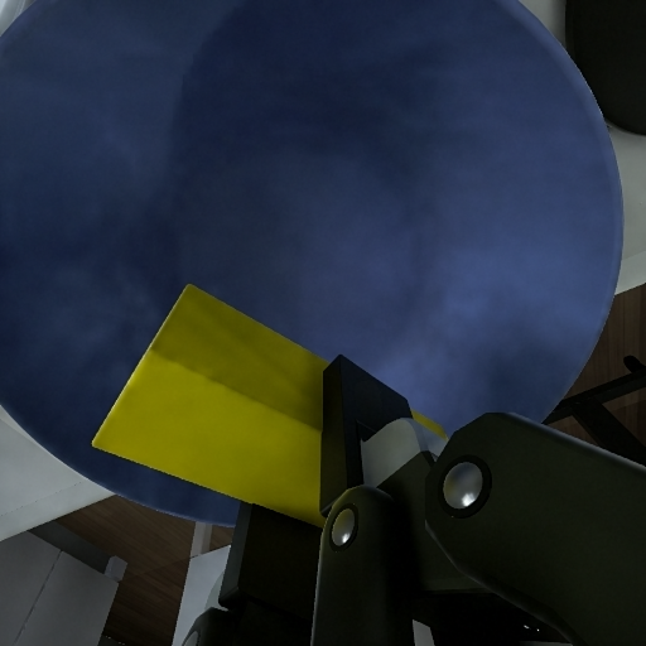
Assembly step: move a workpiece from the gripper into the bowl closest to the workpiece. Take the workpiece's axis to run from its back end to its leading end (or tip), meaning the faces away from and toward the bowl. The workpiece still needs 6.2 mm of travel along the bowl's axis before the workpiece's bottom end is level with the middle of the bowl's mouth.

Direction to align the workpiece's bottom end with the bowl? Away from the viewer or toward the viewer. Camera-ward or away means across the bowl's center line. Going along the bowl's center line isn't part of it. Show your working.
Leading end at (306, 396), bowl at (304, 357)
Gap along the axis ≈ 6.2 mm
Pushed straight in, it lands at (305, 381)
Its miss has a component of 24.0 px away from the viewer
Scale that way ≈ 2.8 px/mm
Offset = 24.0 / 2.8 = 8.6 mm
Answer: Toward

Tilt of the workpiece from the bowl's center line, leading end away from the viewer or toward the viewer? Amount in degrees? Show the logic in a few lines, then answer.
Leading end at (306, 396)
20 mm back along its center line: (309, 456)
If it were straight, that would be at (309, 458)
The difference has a component of 1.6 px toward the viewer
At about 2.93 px/mm, that's 1.6 / 2.93 = 0.5 mm
Its back end leans asin(0.5 / 20) = 1° that way, so its leading end points away from the viewer
Answer: 1° away
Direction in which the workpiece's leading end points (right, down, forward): [-0.08, -0.50, 0.86]
